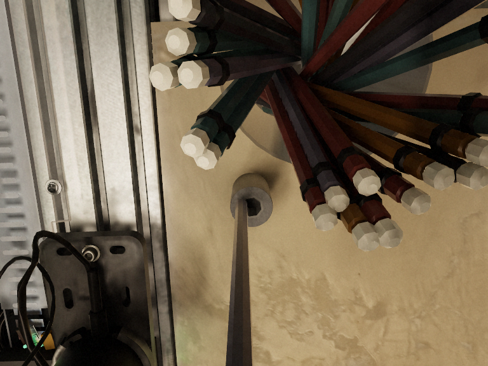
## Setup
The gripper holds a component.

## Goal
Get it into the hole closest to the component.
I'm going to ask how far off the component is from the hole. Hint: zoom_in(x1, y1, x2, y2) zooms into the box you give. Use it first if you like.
zoom_in(180, 160, 280, 260)
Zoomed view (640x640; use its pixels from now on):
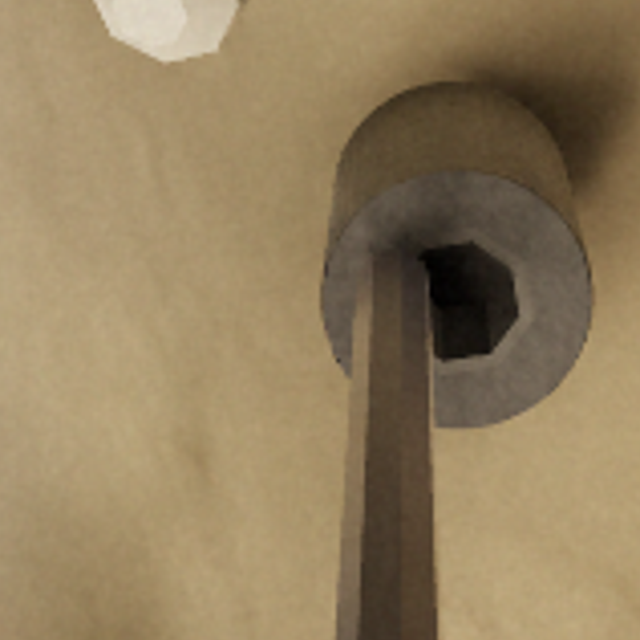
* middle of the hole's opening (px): (457, 302)
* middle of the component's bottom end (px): (393, 280)
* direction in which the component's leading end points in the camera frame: [0.00, -0.23, 0.97]
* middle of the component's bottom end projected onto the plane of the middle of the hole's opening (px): (393, 273)
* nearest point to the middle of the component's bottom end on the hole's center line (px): (457, 309)
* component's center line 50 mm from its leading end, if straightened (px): (388, 467)
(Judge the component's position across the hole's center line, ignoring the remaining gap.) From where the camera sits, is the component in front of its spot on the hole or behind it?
in front
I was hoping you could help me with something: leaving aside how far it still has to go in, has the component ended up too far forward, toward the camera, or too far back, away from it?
forward
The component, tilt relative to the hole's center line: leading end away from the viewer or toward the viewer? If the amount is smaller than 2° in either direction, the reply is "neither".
neither
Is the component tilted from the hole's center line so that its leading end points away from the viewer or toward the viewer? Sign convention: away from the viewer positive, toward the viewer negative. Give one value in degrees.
1
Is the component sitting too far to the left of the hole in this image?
Yes
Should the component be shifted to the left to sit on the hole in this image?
No
